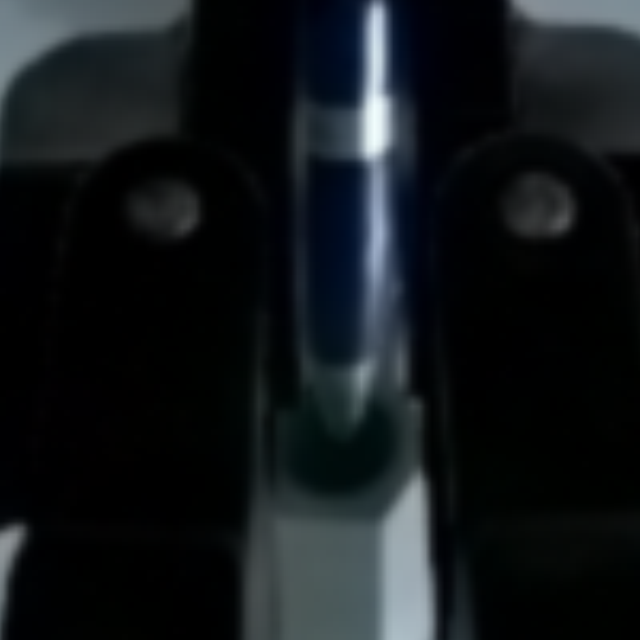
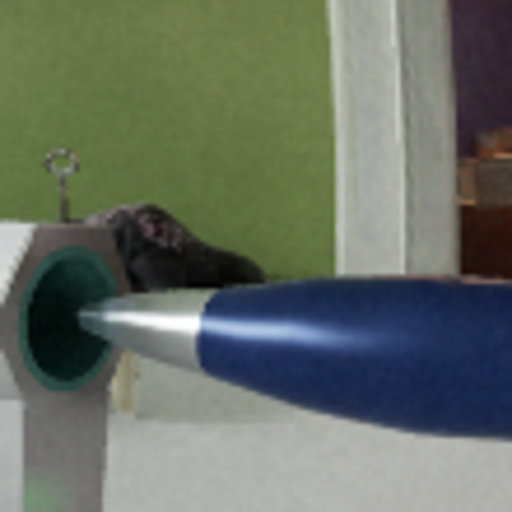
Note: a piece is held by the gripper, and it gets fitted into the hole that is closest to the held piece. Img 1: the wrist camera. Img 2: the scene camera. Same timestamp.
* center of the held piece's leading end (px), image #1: x=342, y=429
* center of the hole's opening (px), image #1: x=335, y=439
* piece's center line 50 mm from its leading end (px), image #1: x=341, y=71
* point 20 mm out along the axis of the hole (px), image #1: x=333, y=313
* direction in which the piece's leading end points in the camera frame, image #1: [0.00, 0.78, 0.62]
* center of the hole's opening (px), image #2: x=71, y=319
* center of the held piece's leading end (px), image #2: x=86, y=316
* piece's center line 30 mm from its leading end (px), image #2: x=393, y=351
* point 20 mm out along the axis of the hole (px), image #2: x=253, y=342
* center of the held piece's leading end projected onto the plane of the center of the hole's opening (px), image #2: x=66, y=314
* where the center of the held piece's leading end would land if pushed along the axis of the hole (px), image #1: x=342, y=444
